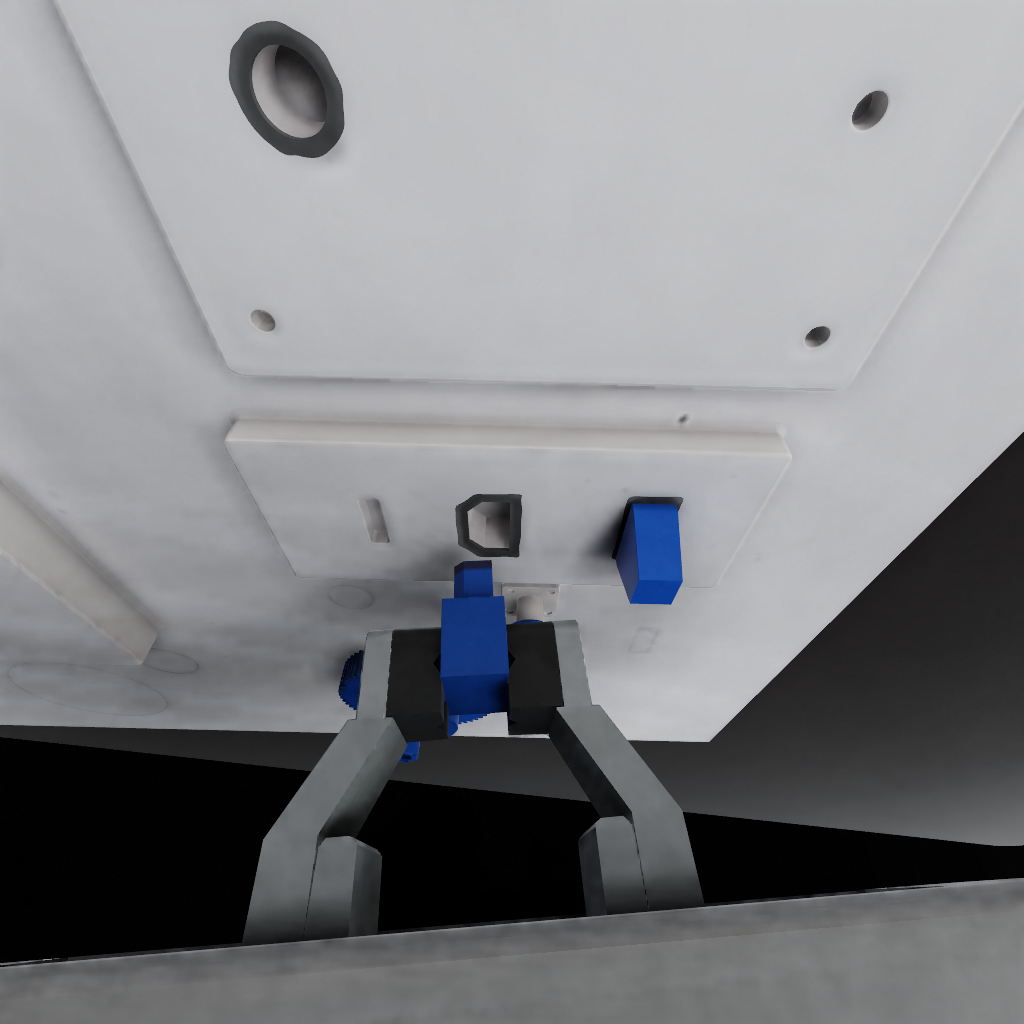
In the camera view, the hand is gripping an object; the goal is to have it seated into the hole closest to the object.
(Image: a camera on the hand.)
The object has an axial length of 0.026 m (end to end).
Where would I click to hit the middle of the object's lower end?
(474, 581)
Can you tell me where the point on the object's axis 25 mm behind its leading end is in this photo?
(476, 691)
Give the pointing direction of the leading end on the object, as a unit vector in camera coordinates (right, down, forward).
[-0.07, -0.77, 0.64]
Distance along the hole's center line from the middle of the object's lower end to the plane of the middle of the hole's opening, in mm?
13.5 mm
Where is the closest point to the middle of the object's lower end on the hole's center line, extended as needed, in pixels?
(486, 574)
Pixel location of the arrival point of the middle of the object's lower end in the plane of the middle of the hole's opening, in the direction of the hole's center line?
(477, 534)
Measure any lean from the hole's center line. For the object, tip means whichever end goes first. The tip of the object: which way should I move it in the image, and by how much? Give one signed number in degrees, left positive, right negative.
-5°
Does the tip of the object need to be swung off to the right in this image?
Yes.
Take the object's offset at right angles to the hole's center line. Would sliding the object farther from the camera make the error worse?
Yes
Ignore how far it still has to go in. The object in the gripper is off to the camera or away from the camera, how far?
Away from the camera, 3.1 mm.
